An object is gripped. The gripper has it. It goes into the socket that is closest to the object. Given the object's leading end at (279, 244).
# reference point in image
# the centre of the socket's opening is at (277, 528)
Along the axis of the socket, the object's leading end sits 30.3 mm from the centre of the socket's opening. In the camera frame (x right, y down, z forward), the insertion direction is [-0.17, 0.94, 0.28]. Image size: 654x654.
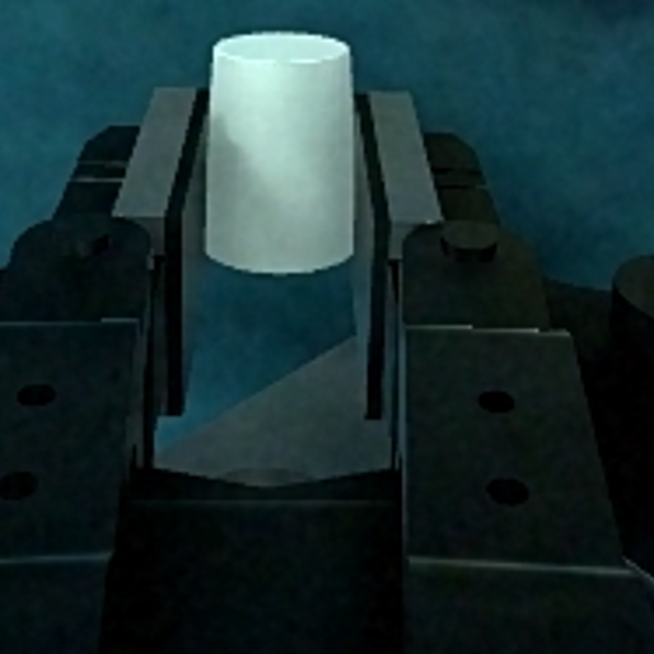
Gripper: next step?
Swing the object's rear end 9 deg to the right and 5 deg toward the viewer, pivoting on its leading end. Move the object 5.8 mm to the right and 12.2 mm toward the viewer. Then slide it straight in.
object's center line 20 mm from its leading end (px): (281, 82)
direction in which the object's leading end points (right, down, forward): [-0.02, 0.98, 0.19]
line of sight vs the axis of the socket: 52 deg
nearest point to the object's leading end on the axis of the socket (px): (319, 302)
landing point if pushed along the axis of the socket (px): (242, 456)
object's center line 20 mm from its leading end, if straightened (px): (306, 90)
